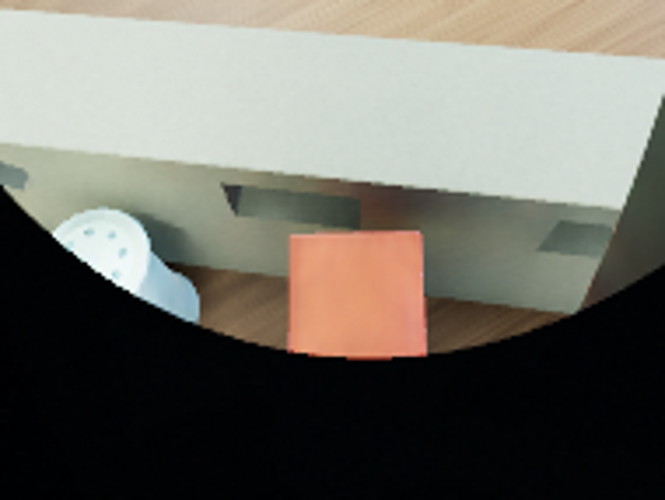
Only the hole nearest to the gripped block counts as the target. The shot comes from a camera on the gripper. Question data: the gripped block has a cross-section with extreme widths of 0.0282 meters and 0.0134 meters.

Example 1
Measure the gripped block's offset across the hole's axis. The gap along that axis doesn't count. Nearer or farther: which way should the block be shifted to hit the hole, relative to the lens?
Farther

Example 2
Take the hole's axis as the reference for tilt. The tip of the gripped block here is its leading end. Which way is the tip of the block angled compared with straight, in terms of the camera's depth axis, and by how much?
Toward the camera, 10°

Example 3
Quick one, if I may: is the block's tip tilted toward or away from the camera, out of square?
Toward

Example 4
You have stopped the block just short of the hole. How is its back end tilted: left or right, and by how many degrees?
Right, 10°

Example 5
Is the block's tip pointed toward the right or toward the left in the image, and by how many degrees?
Toward the left, 10°

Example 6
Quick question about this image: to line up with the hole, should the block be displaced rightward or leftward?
It should be displaced leftward.

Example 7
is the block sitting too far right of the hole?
yes
